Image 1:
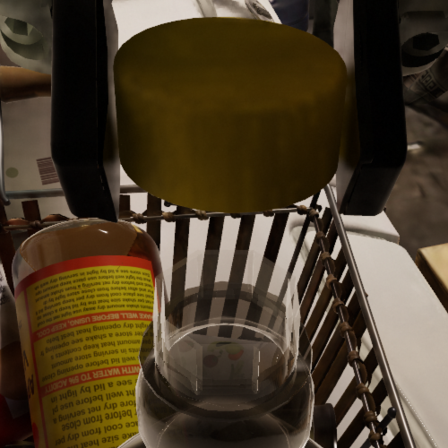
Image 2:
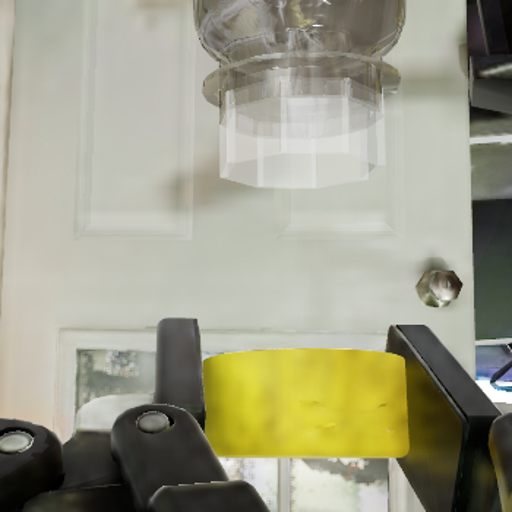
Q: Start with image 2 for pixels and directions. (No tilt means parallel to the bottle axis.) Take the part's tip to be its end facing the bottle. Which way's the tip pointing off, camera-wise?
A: Away from the camera.
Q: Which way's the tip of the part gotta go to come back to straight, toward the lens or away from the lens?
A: Toward
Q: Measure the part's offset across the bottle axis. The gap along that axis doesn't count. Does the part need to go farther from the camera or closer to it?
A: Closer to the camera, by 1.6 mm.
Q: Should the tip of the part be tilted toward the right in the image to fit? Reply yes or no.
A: yes
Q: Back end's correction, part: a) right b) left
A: b
